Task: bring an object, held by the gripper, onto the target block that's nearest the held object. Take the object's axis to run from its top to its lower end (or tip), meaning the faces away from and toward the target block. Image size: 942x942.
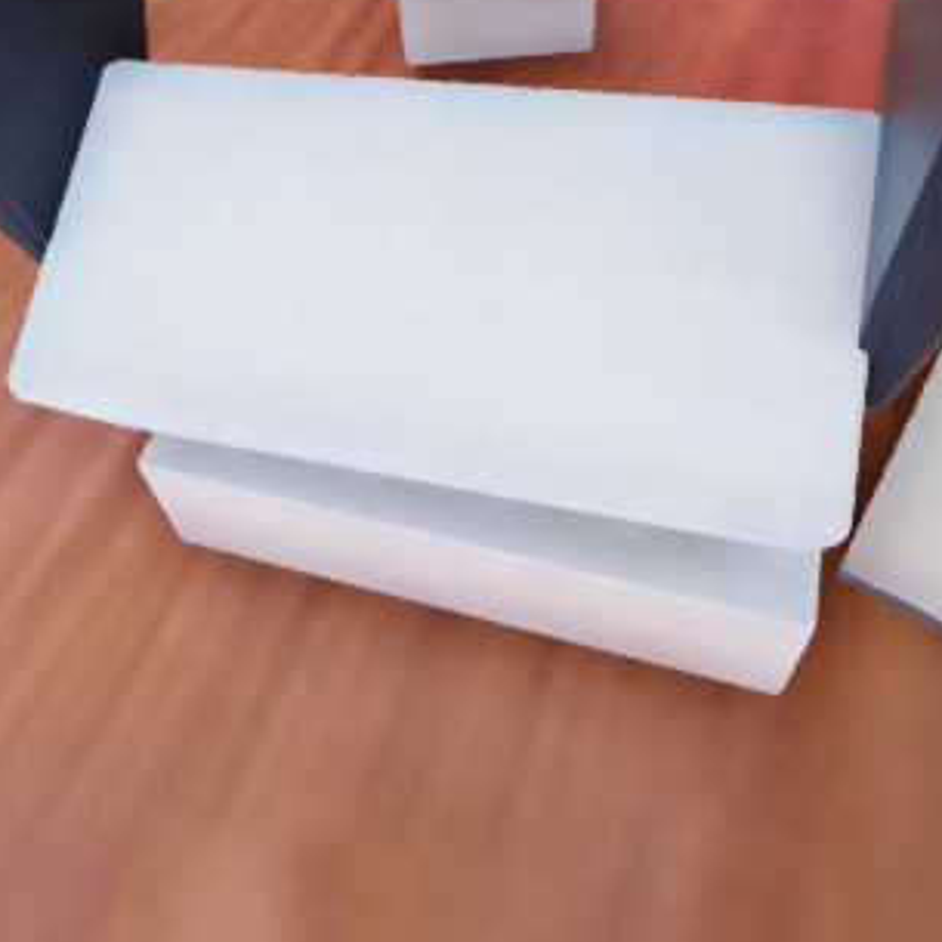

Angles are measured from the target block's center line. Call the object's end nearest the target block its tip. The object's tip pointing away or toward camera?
away
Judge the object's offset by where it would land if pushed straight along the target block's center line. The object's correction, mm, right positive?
2 mm
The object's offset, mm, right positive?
-2 mm
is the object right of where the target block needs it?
no
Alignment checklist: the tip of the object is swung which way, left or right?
right
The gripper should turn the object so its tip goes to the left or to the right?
So the tip goes to the left.
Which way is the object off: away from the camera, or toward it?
away
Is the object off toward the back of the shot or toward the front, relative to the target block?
Toward the back
